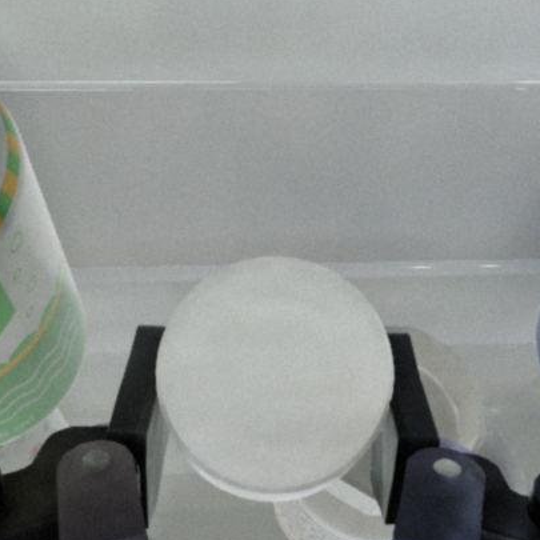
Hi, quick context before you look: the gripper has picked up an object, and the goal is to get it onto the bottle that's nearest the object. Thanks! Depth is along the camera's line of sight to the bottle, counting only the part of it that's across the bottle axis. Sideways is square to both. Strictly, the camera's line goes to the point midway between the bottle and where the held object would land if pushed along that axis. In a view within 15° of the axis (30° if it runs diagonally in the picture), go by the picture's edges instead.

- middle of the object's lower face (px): [273, 386]
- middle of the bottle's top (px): [397, 409]
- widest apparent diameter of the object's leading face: 220 px
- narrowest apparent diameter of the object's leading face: 217 px
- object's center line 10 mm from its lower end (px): [274, 377]
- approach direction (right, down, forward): [-0.08, 0.50, 0.86]
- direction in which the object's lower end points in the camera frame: [-0.05, 0.39, 0.92]
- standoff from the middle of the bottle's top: 5 mm
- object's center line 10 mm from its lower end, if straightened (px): [276, 370]
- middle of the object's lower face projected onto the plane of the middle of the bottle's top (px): [271, 394]
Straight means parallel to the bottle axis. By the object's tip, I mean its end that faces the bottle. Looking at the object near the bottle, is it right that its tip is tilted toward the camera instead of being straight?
No
